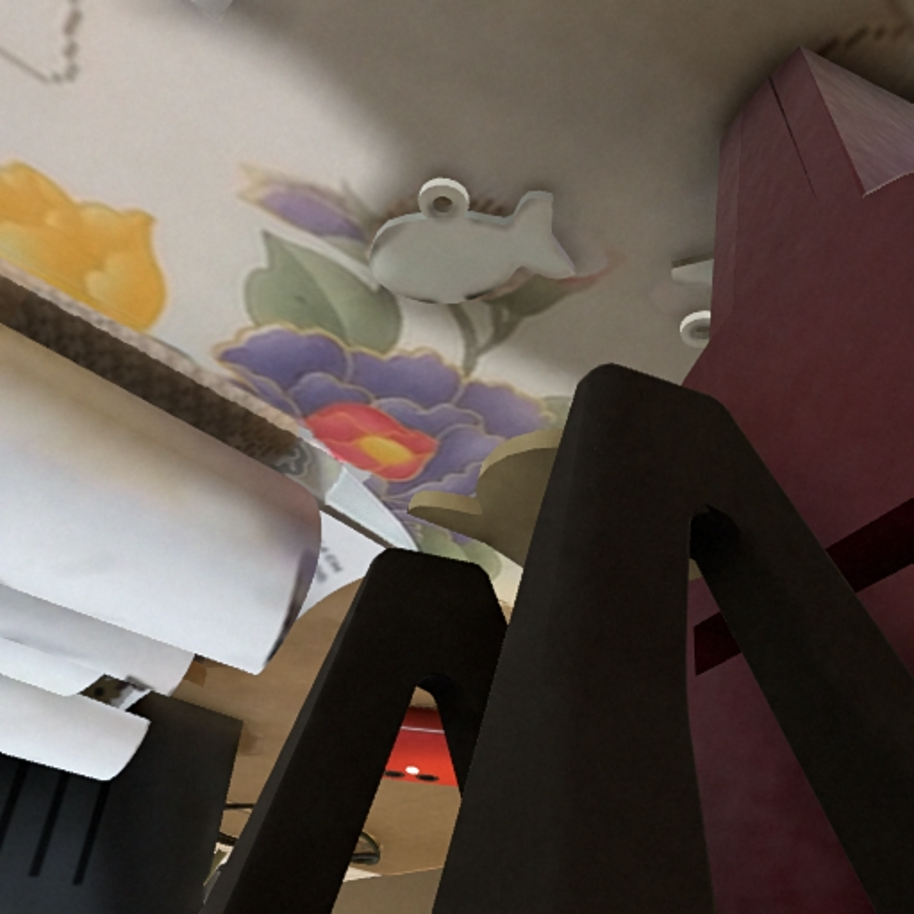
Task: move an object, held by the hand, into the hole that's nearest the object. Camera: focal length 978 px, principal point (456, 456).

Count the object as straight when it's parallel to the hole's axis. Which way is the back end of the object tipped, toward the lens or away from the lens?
Toward the lens
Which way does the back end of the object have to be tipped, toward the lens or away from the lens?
Away from the lens
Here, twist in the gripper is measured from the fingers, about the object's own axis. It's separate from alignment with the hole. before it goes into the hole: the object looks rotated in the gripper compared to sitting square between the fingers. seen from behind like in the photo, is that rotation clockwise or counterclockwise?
clockwise
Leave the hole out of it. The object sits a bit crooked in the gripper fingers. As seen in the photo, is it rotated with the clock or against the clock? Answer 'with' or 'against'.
with
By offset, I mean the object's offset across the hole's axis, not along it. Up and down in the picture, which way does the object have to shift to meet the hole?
Up
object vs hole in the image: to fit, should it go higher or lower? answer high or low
high
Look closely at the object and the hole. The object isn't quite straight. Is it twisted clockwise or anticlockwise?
clockwise
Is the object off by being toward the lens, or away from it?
Away from the lens, 6 mm.
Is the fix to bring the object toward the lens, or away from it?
Toward the lens, 6 mm.
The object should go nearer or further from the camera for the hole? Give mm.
Nearer, 6 mm.
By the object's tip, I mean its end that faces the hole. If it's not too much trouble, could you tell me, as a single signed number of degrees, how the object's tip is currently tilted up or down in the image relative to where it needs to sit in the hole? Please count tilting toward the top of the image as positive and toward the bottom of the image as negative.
-8°
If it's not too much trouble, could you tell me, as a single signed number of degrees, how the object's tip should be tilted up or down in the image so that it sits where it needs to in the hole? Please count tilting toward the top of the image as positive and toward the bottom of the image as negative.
+8°
